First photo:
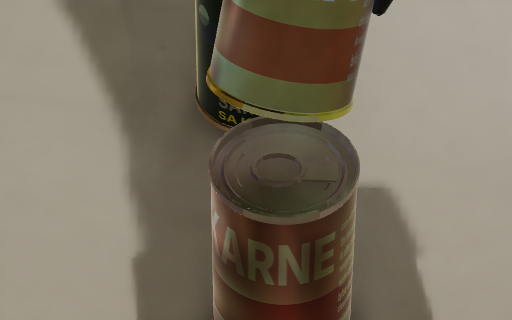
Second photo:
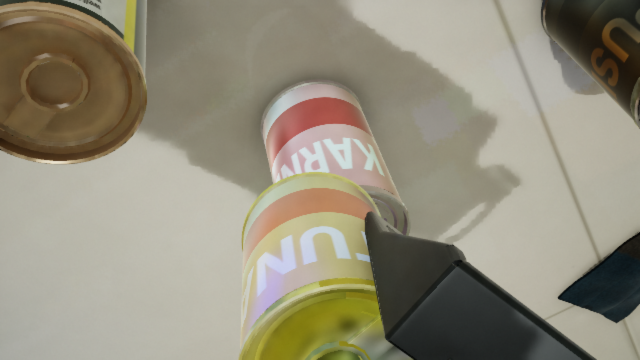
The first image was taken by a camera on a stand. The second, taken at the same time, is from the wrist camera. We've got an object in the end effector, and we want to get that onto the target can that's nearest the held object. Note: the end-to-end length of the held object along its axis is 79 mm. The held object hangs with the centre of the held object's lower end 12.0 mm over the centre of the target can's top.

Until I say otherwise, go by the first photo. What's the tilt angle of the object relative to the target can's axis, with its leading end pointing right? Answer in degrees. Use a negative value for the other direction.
-9.2
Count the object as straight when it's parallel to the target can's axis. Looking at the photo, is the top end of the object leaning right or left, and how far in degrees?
Right, 9.2°
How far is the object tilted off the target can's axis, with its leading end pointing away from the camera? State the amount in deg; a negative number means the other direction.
-19.3
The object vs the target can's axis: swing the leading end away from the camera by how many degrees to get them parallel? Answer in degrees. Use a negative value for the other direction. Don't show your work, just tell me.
19.3
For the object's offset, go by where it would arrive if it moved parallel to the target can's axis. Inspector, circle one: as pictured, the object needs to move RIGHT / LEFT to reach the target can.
Right
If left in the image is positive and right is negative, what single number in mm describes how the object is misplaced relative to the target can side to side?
+2 mm
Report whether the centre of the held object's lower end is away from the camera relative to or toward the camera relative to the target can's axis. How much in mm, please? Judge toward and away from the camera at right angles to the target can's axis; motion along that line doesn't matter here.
Away, 25 mm
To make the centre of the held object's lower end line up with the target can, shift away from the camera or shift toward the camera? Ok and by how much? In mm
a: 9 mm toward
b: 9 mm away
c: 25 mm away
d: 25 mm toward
d
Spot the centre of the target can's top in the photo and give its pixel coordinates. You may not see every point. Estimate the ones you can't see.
x=284, y=163
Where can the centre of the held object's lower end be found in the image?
x=279, y=91
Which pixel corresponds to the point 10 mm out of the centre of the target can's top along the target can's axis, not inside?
x=284, y=142
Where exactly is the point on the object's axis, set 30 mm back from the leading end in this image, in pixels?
x=294, y=13
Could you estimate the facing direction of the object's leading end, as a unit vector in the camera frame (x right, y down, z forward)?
[-0.17, 0.90, 0.40]
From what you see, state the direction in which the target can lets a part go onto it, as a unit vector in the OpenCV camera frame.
[0.00, 0.73, 0.68]
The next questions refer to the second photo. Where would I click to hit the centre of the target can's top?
x=349, y=238
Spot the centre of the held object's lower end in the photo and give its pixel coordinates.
x=313, y=237
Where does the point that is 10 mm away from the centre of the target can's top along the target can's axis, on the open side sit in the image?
x=355, y=256
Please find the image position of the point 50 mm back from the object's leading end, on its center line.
x=328, y=313
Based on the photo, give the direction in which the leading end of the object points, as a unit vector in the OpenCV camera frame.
[-0.10, -0.37, 0.92]
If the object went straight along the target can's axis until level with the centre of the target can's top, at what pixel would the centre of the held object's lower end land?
x=307, y=215
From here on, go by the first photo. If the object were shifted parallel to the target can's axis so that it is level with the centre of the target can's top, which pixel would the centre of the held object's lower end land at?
x=279, y=116
